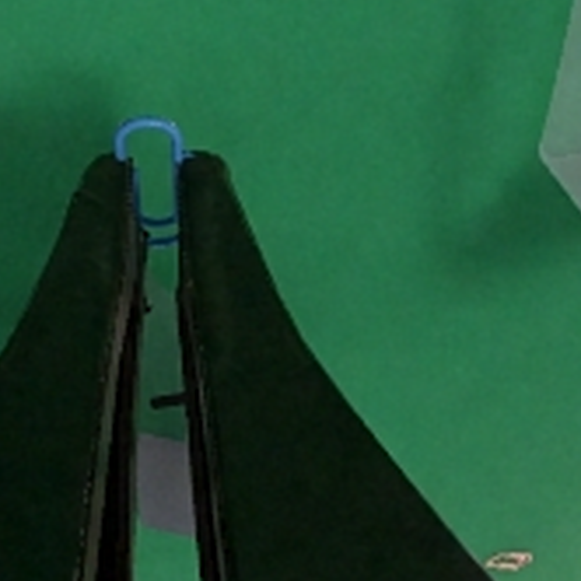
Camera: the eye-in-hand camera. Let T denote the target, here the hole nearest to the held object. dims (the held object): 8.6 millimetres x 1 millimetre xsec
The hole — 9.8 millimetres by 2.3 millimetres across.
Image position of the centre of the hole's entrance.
[183, 398]

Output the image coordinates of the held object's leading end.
[158, 244]

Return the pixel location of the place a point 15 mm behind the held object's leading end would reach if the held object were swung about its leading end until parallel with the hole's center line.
[157, 155]

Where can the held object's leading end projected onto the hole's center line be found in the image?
[183, 269]

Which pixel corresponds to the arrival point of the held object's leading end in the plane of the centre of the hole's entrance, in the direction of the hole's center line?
[162, 374]

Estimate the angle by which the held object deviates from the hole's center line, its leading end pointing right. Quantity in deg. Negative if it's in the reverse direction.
0

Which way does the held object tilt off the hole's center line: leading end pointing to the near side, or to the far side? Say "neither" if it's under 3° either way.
far side

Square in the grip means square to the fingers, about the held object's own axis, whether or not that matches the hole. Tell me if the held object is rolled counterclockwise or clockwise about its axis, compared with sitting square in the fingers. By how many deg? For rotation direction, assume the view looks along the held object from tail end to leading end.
1° clockwise

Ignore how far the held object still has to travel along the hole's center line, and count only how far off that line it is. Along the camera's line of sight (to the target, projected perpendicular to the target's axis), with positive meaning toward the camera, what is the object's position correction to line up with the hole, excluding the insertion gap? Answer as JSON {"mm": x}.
{"mm": 4.8}

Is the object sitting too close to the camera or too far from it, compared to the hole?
Too far

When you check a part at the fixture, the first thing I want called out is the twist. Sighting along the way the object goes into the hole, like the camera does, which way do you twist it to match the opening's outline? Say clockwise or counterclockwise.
counterclockwise

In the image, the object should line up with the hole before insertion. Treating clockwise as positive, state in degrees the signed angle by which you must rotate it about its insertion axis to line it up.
-12°
